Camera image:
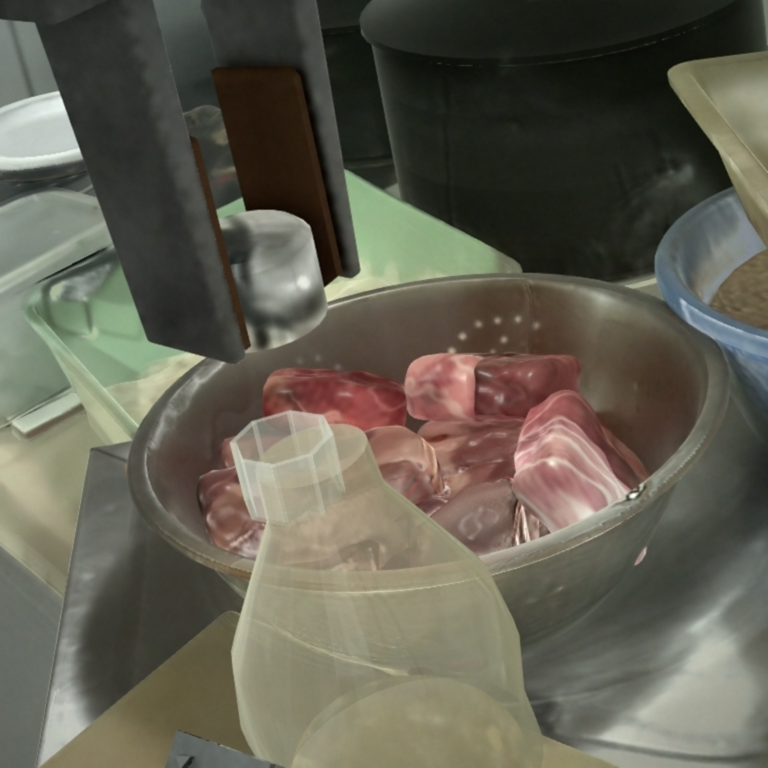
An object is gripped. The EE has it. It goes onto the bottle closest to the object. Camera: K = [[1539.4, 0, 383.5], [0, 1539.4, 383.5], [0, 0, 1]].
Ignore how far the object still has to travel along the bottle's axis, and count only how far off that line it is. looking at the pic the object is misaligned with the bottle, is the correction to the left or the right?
to the left
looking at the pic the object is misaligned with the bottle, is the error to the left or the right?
to the right
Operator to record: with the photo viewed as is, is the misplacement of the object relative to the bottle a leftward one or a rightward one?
Rightward
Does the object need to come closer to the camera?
No.
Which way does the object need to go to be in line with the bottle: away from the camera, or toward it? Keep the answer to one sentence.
It needs to go away from the camera.
